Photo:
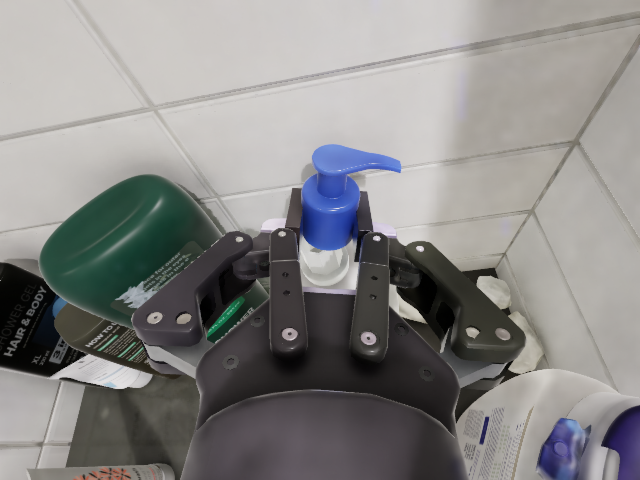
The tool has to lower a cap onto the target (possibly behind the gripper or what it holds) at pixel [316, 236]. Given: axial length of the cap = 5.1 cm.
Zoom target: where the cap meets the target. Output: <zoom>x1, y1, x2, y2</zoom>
<zoom>240, 120, 390, 270</zoom>
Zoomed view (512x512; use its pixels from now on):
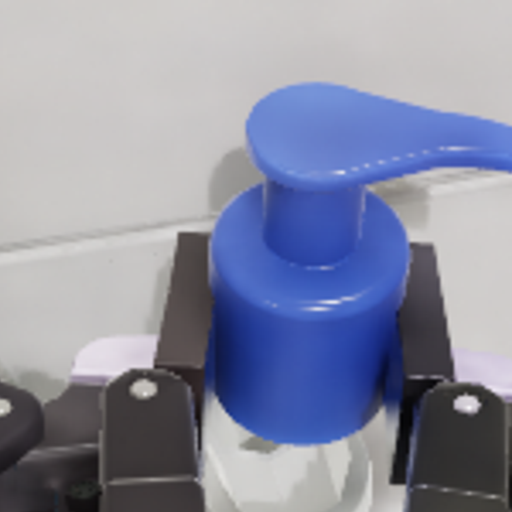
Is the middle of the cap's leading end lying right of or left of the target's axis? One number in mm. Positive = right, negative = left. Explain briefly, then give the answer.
Bottom at (300, 373), target at (259, 397)
Gap along the axis ≈ 7.2 mm
Pushed straight on, it lands at (306, 394)
Its miss has a component of 45.0 px right
Scale that way ≈ 5.83 px/mm
Offset = 45.0 / 5.83 = 7.7 mm
So: 7.7
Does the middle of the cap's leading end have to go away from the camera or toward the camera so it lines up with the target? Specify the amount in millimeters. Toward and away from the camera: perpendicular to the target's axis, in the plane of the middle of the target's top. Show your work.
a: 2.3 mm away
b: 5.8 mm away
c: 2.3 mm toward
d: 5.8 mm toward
Bottom at (300, 373), target at (259, 397)
Gap along the axis ≈ 7.2 mm
Pushed straight on, it lands at (306, 394)
Its miss has a component of 11.4 px toward the camera
Scale that way ≈ 4.98 px/mm
Offset = 11.4 / 4.98 = 2.3 mm
So: a
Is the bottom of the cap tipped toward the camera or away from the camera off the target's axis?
Toward
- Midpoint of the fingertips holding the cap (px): (304, 287)
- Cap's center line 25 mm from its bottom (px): (308, 266)
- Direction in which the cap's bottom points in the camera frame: [-0.03, 0.62, 0.79]
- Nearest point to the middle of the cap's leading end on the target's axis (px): (252, 376)
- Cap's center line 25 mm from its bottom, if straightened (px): (275, 287)
